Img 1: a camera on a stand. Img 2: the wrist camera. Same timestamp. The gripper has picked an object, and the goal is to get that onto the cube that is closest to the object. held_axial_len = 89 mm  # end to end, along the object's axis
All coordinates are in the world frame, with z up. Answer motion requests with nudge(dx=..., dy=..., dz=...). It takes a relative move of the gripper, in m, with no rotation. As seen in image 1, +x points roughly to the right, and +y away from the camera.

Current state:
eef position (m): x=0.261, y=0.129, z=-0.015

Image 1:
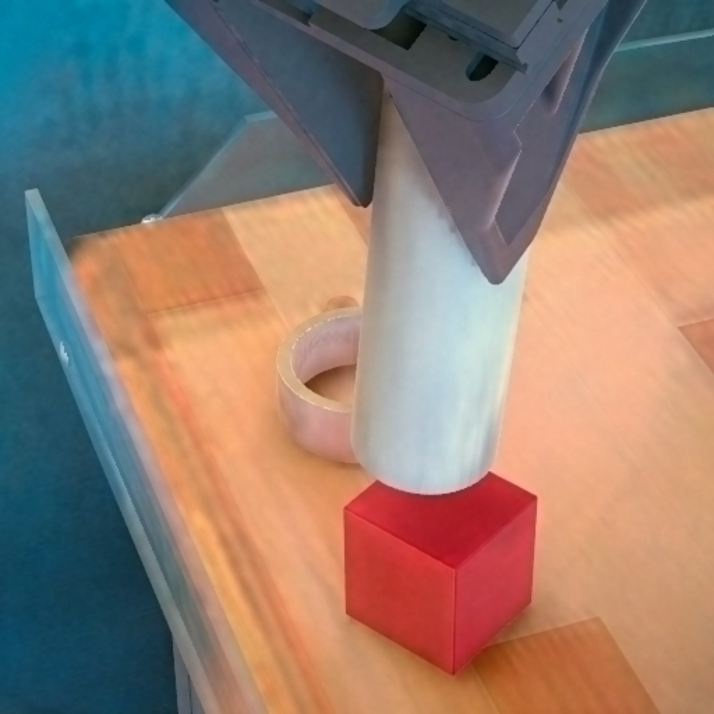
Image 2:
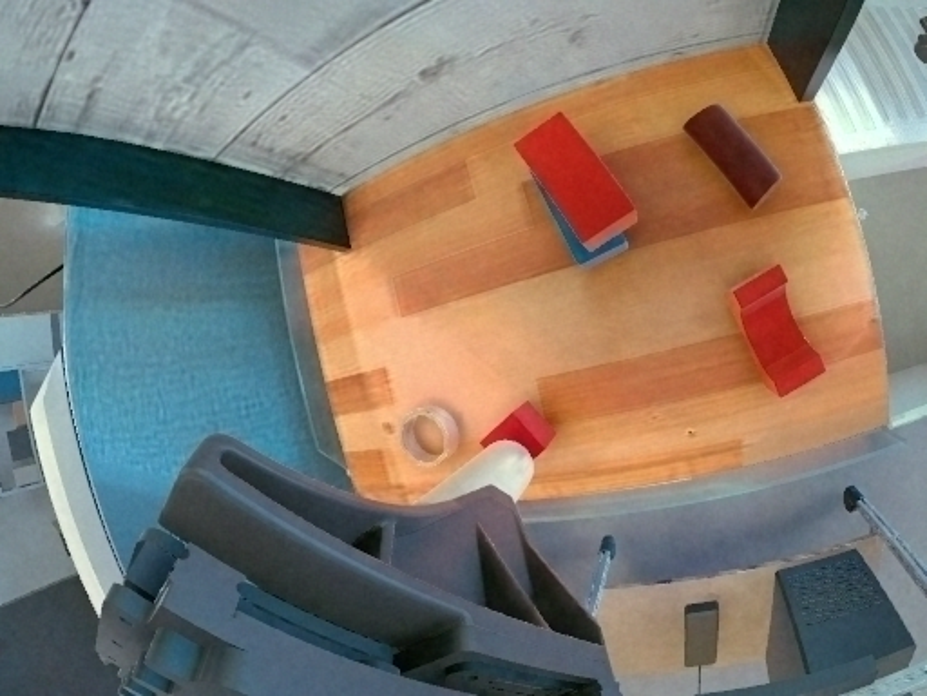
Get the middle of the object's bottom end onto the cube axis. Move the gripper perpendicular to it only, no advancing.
nudge(dx=0.004, dy=0.005, dz=0.000)
